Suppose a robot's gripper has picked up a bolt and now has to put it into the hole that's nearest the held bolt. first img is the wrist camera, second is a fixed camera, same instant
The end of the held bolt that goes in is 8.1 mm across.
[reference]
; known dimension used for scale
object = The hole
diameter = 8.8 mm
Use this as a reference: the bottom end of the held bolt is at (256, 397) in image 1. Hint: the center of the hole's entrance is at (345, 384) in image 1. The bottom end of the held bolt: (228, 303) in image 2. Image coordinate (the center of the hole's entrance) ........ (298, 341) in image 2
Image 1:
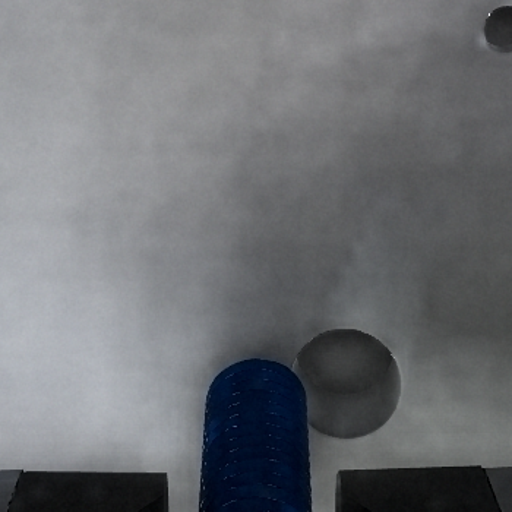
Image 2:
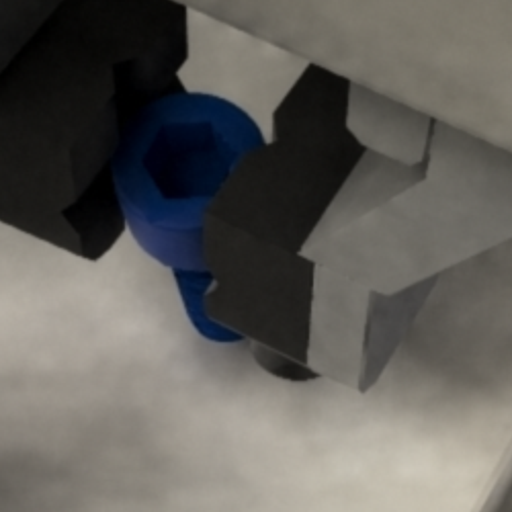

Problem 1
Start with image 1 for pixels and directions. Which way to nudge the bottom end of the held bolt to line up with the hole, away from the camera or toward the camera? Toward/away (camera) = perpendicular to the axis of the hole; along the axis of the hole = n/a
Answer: toward
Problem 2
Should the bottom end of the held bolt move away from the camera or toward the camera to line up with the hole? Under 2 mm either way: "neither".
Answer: neither
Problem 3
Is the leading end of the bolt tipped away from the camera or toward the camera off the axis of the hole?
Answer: toward
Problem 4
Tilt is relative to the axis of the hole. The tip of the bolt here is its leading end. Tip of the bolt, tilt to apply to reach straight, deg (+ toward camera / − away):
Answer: -15°
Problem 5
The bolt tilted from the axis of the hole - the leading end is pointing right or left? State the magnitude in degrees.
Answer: left, 4°
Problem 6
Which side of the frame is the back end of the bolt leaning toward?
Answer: Right
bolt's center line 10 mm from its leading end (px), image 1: (255, 484)
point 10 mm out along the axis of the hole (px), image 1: (347, 434)
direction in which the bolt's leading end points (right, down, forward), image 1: [0.02, -0.28, 0.96]
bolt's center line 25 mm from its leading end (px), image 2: (193, 178)
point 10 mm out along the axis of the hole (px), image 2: (299, 274)
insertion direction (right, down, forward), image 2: [-0.08, 0.57, 0.82]
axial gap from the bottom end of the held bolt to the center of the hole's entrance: 2.0 mm
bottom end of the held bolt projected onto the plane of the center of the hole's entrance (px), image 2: (229, 316)
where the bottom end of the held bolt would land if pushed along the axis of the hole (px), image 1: (257, 388)
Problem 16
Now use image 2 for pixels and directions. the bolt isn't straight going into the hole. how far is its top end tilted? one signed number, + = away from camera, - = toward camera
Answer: -15°
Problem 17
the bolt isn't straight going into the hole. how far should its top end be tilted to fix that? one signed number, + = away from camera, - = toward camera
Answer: +15°
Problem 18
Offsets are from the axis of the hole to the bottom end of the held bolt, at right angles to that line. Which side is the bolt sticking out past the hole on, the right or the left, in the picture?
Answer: left
